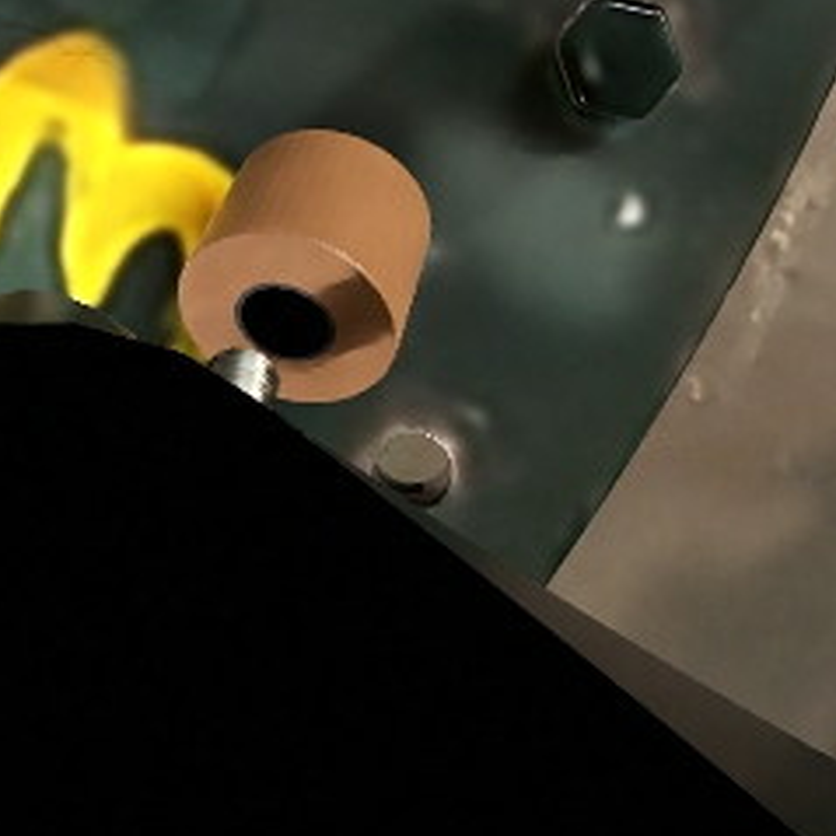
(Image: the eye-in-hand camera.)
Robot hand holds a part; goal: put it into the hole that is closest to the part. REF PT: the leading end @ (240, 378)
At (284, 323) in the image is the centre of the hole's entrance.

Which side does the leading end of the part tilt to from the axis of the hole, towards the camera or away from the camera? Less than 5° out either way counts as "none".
Away

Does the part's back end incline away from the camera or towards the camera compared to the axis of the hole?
Towards

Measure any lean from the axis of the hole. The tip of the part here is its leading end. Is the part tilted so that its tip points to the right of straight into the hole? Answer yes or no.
no

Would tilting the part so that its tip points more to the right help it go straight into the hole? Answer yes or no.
yes

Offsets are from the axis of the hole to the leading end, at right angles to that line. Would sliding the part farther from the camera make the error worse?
Yes

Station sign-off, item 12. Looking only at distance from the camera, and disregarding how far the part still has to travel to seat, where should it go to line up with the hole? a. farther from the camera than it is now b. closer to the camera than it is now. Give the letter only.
b

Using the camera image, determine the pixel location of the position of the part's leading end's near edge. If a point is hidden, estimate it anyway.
(253, 346)

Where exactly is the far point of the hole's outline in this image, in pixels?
(271, 352)

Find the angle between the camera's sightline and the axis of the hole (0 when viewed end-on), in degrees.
46.1°

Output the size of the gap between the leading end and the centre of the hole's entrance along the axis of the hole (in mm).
4.1 mm

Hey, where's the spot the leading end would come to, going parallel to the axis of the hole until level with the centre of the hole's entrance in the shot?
(251, 355)
